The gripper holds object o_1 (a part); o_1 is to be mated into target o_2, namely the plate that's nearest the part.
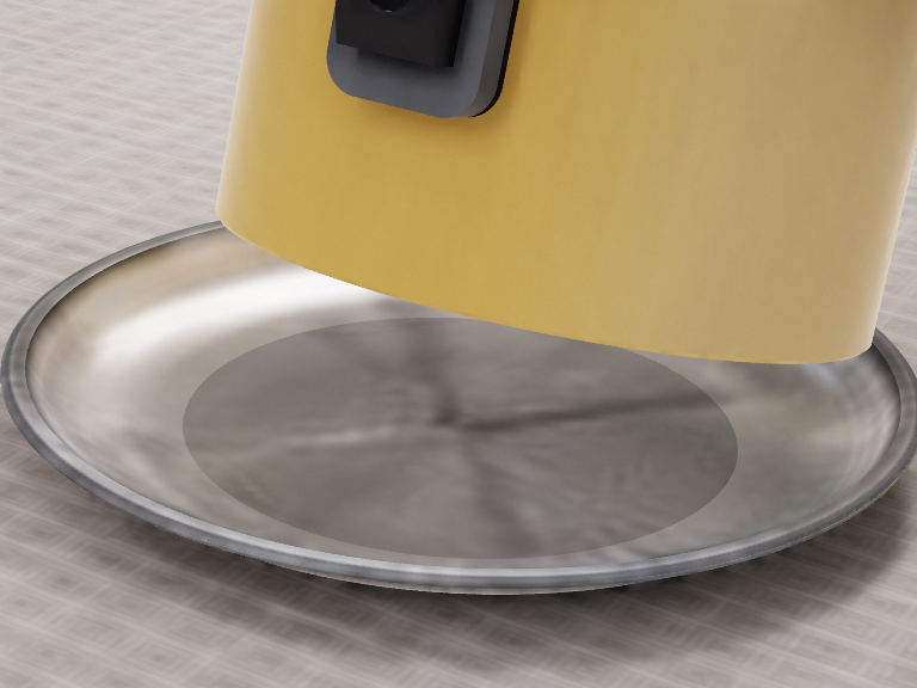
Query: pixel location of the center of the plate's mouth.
(464, 357)

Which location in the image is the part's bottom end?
(542, 272)

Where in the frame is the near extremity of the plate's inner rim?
(445, 565)

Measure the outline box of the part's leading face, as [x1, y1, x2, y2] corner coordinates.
[216, 194, 868, 365]

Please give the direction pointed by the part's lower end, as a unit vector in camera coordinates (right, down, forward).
[-0.19, 0.96, 0.19]

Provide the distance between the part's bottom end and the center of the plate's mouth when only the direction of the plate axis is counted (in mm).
17.5 mm

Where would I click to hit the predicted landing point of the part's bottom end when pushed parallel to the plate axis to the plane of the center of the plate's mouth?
(535, 381)

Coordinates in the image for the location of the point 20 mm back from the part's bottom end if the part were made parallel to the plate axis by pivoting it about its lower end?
(551, 143)

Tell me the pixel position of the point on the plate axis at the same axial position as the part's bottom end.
(470, 250)

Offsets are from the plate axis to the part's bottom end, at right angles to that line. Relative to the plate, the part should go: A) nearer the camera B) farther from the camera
B

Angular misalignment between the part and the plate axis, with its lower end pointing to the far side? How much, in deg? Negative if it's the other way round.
-12.4

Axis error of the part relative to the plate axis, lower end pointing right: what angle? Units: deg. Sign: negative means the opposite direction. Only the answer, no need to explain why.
-7.9
